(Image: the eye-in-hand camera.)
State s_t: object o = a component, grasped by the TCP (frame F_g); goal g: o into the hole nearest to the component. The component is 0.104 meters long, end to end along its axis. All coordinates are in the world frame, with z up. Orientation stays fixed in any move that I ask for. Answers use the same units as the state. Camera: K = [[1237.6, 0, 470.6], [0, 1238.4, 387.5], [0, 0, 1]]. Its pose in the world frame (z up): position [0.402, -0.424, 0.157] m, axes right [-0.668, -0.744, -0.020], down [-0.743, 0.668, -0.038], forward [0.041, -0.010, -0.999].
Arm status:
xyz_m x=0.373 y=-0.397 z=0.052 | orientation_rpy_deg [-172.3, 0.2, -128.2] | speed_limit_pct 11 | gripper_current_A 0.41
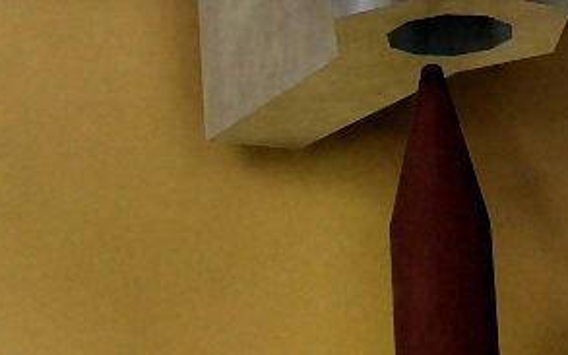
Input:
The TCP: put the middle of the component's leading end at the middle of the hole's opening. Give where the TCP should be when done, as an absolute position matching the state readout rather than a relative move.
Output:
x=0.373 y=-0.400 z=0.056

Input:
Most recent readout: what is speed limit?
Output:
11%

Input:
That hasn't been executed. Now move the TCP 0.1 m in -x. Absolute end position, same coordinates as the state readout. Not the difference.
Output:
x=0.273 y=-0.397 z=0.052
